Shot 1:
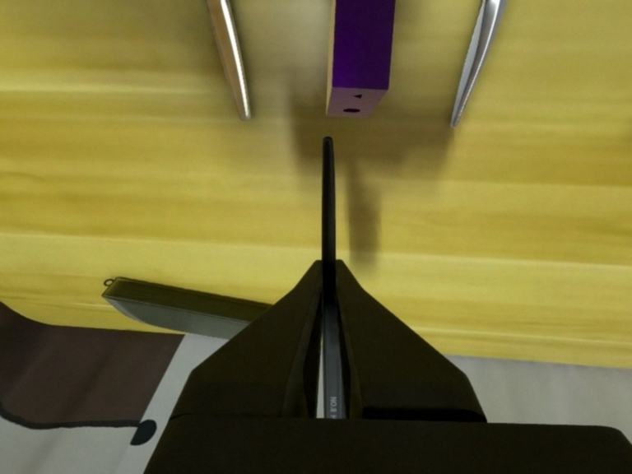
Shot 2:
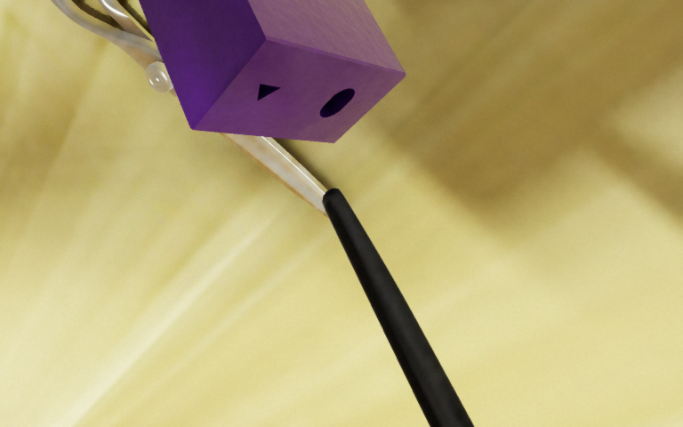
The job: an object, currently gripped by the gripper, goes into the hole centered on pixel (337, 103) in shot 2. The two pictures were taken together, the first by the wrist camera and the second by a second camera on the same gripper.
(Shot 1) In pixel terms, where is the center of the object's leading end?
(327, 136)
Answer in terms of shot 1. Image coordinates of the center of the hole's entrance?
(351, 110)
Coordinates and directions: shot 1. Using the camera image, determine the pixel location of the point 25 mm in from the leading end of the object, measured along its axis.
(328, 194)
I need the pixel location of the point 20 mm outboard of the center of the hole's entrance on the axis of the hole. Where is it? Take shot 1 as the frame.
(348, 158)
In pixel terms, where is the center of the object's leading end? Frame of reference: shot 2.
(328, 191)
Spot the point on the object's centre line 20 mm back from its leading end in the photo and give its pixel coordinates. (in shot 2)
(382, 293)
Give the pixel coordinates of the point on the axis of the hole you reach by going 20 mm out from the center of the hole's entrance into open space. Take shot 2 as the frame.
(389, 205)
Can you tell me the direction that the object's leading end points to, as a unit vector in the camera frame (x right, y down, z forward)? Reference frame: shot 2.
[-0.44, -0.82, 0.37]
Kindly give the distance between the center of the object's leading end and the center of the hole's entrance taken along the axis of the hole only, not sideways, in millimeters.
11.1
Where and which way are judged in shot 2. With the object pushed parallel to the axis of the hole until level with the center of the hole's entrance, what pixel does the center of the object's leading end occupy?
(302, 138)
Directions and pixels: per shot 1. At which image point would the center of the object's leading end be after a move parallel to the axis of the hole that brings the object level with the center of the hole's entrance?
(328, 109)
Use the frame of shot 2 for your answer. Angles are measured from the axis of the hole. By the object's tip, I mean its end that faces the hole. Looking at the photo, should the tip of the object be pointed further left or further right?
It should be pointed further right.
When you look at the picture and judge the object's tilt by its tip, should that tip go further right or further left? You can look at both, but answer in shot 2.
The tip should go further right.
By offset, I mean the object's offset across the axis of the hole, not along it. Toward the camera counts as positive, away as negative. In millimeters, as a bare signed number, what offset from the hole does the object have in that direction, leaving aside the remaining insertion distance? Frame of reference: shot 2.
-5.8
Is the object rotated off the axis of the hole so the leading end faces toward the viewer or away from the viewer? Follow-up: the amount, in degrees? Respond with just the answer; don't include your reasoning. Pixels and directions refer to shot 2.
3° away
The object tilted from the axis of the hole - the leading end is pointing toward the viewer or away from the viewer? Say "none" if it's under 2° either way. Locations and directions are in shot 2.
Away
